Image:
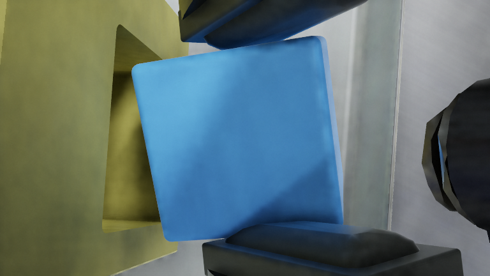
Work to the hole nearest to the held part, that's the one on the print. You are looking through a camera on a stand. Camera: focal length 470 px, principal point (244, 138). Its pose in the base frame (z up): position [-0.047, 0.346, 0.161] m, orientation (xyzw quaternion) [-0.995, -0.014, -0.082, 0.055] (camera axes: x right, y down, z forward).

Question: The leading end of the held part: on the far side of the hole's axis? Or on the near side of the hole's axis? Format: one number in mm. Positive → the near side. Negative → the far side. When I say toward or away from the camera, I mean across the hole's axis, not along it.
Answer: -0.3
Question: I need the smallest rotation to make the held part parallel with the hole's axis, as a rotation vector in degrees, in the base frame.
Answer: [2, 4, -7]
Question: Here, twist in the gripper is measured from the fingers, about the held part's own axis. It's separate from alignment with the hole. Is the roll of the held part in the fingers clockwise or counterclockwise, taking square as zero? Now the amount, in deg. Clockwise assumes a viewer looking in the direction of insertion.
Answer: Counterclockwise, 13°
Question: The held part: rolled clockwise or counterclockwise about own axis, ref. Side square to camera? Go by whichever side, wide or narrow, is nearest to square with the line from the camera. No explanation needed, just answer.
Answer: Counterclockwise
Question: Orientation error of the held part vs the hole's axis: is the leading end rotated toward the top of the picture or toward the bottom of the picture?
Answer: Down
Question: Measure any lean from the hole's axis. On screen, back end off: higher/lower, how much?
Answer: Higher, 8°
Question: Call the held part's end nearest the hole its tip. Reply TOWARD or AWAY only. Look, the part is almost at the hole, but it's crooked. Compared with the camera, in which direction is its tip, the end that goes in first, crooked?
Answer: AWAY
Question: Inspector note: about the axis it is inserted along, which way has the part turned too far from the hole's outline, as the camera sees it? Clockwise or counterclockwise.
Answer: counterclockwise
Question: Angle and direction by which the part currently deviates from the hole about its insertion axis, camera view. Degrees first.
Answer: 19° counterclockwise
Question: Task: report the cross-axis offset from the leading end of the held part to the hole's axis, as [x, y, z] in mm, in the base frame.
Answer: [-0.1, 0.4, 0.3]
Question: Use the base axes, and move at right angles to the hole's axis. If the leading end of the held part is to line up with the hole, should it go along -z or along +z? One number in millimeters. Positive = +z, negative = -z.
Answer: 0.3
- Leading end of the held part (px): (175, 139)
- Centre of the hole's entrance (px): (147, 137)
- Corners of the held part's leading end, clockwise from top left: (126, 65), (185, 57), (208, 191), (162, 245)
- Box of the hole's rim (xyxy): [101, 21, 178, 234]
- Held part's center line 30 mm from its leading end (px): (301, 124)
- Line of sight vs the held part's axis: 69°
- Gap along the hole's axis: 6.8 mm
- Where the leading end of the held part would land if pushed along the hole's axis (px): (147, 139)
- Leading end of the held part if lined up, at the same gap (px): (174, 138)
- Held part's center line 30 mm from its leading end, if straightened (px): (302, 142)
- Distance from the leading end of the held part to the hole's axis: 0.5 mm
